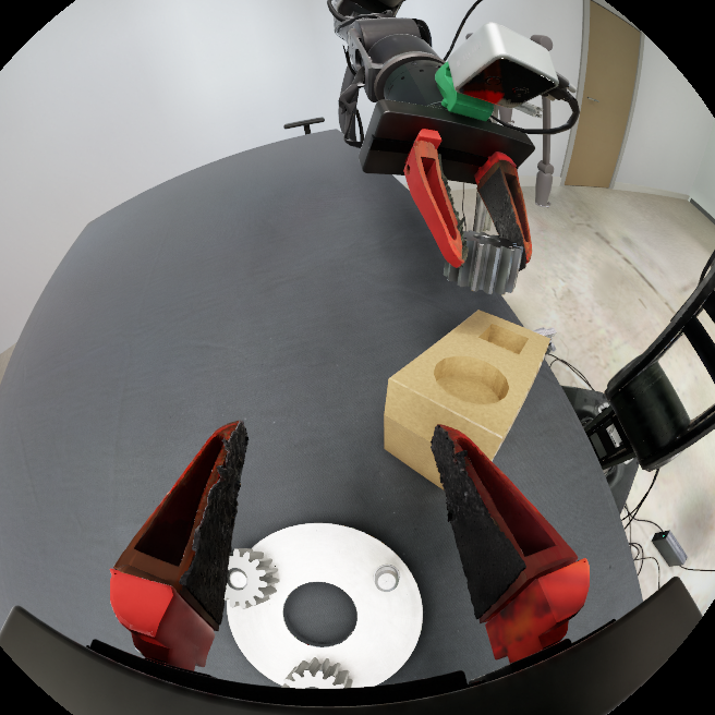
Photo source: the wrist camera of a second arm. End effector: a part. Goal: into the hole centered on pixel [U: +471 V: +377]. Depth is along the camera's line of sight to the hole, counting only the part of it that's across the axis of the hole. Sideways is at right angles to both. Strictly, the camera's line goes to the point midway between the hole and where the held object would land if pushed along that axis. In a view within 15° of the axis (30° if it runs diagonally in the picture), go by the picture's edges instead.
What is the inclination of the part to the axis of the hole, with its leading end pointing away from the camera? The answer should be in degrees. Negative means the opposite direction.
1
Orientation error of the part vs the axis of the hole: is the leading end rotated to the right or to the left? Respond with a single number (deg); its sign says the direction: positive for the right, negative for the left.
0
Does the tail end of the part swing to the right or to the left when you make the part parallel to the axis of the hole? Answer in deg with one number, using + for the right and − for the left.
0
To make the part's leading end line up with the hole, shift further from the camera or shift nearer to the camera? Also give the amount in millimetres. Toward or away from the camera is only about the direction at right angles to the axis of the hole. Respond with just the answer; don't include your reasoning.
31.6 mm nearer
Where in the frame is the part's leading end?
(479, 280)
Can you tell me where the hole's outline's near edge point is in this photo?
(465, 401)
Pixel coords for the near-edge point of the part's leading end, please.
(476, 292)
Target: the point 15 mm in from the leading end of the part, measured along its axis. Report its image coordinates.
(483, 255)
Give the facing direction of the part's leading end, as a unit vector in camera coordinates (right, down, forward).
[0.01, 0.82, 0.57]
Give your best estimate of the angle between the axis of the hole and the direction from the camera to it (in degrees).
56
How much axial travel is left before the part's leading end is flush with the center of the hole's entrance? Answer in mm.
44.6 mm
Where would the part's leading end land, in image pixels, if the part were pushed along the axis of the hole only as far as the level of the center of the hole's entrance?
(465, 347)
